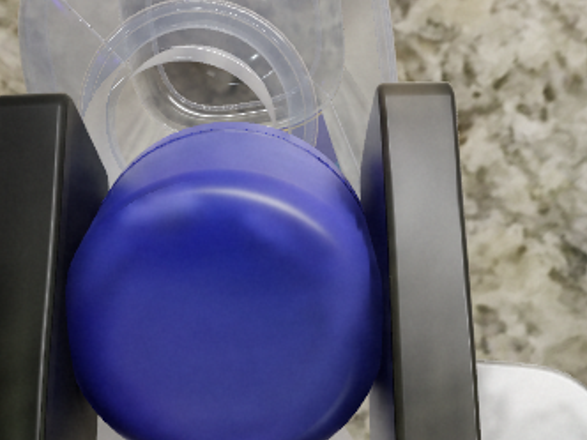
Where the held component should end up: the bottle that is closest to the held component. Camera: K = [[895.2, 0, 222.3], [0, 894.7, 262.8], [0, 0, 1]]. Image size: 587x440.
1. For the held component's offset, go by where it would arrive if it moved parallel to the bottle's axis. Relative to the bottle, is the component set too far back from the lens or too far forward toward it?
Too far back from the lens, 8.6 mm.
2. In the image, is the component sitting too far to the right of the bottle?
Yes
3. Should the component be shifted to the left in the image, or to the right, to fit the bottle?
It should be shifted to the left.
